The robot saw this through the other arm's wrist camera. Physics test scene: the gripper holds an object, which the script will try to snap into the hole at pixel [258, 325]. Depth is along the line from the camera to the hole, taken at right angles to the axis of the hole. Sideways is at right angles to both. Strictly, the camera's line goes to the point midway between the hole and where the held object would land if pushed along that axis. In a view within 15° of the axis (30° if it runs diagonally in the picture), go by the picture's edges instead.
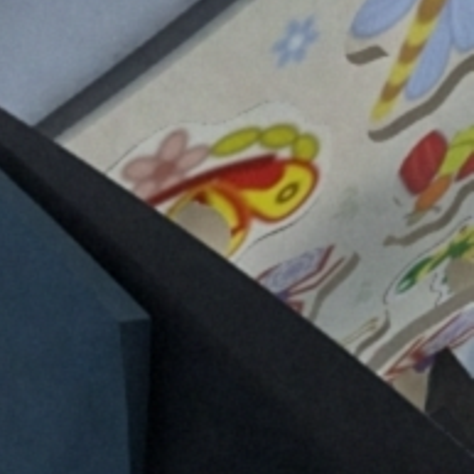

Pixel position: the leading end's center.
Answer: [395, 368]
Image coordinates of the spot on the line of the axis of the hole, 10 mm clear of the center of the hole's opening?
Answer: [272, 355]
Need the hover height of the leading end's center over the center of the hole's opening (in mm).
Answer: 35.3
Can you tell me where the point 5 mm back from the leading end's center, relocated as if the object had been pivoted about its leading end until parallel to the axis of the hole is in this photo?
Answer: [404, 385]
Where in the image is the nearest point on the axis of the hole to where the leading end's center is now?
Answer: [308, 436]
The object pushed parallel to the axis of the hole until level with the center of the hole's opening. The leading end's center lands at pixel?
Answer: [332, 253]
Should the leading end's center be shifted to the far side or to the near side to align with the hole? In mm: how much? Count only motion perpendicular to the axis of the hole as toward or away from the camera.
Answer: 11.9 mm to the far side
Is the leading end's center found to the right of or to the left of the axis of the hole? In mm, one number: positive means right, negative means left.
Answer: 27.7
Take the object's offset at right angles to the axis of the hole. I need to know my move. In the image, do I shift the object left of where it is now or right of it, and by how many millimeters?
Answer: Left of it, 27.7 mm
